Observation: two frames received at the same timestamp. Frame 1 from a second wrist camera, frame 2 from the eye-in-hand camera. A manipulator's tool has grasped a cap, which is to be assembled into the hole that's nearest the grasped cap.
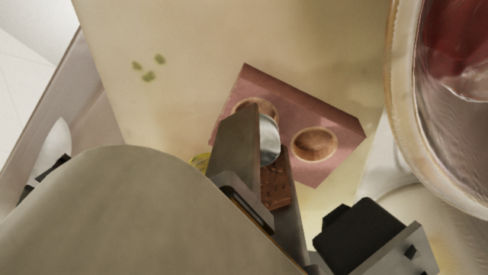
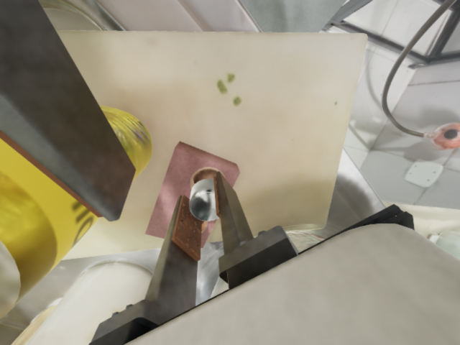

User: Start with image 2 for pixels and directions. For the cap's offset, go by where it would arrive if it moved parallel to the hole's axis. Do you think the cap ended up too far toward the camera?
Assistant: No
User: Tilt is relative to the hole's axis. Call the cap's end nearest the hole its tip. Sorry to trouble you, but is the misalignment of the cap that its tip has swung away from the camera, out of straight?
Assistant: No
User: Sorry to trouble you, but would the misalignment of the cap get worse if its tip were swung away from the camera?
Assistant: No
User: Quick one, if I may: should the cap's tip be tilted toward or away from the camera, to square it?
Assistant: Away
